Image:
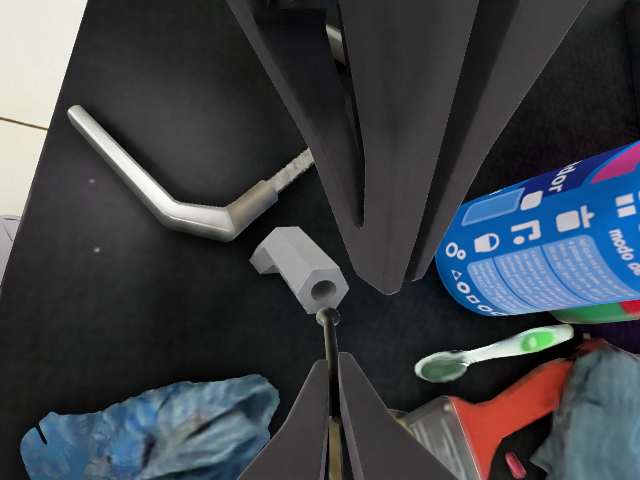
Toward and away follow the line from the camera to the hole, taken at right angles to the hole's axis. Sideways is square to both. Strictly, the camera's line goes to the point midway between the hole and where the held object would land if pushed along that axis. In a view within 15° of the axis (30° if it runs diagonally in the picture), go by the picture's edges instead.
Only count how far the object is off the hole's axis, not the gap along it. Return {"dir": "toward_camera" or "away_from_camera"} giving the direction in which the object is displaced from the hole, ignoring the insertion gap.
{"dir": "away_from_camera"}

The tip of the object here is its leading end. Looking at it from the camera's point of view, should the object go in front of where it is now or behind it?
front

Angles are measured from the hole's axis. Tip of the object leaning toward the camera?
No

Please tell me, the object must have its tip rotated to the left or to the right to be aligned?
To the left.
